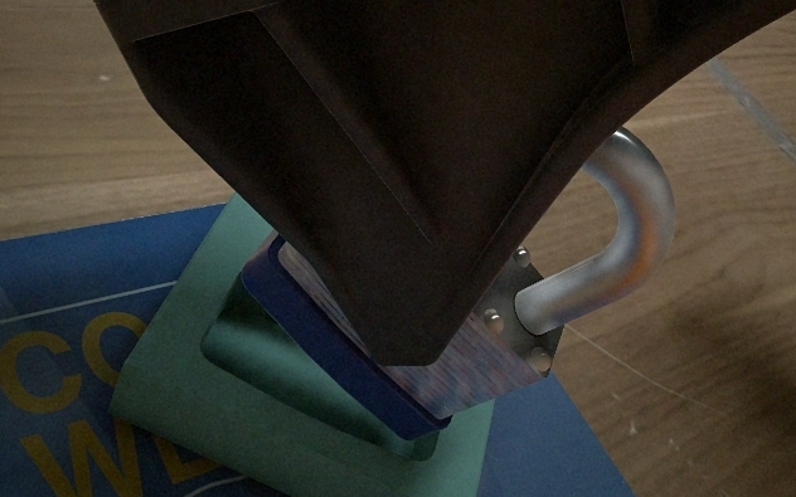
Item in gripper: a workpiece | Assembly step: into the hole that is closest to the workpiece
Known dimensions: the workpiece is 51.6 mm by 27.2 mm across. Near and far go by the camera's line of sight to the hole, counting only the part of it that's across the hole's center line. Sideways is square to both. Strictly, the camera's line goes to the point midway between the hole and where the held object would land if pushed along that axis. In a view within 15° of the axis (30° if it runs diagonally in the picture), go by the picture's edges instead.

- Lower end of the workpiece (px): (346,328)
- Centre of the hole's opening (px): (334,361)
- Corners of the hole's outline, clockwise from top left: (246,258), (456,363), (429,473), (189,358)
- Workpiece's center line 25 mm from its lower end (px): (425,284)
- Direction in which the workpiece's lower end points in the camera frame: [-0.65, 0.40, 0.64]
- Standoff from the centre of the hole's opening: 1.02 cm
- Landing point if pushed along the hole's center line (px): (329,353)
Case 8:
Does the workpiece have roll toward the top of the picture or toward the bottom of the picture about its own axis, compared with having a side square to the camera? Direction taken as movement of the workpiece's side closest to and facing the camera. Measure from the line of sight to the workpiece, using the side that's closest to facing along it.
Down
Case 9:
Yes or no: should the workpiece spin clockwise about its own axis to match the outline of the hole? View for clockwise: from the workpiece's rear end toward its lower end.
No
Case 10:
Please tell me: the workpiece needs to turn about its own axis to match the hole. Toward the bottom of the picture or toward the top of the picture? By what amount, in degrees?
Down, 8°
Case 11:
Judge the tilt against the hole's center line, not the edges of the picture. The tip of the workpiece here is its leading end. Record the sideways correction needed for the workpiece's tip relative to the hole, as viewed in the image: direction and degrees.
Right, 18°
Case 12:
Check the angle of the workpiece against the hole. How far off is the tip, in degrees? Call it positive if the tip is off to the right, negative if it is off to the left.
-18°
